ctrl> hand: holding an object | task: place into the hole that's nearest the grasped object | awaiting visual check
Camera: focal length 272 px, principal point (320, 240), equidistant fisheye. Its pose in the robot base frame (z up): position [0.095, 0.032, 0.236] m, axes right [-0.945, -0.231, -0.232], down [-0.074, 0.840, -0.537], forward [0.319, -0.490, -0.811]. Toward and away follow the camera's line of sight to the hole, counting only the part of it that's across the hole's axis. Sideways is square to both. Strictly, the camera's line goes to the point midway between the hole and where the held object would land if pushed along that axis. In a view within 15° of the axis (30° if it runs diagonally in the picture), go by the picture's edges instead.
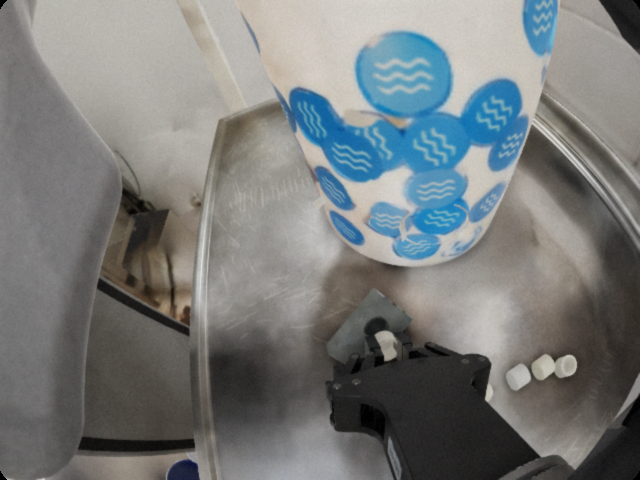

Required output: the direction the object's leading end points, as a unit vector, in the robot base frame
[0.35, -0.59, -0.73]
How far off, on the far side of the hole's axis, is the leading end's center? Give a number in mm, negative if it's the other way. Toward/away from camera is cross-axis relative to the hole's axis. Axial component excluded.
11.5
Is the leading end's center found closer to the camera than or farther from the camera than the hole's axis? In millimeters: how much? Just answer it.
Farther, 11.5 mm
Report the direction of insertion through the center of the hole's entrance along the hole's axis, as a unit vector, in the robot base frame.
[0.39, -0.55, -0.74]
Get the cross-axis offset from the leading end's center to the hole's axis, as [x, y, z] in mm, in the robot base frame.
[5.3, -6.7, 7.8]
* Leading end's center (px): (382, 341)
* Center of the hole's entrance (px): (376, 329)
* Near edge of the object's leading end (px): (376, 332)
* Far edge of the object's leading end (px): (388, 349)
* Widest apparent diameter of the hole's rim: 26 px
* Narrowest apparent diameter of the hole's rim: 22 px
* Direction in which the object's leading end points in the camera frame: [-0.03, -0.13, 0.99]
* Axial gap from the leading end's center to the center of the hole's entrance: 0.6 mm
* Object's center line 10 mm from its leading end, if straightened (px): (386, 347)
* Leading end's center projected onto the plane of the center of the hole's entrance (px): (382, 340)
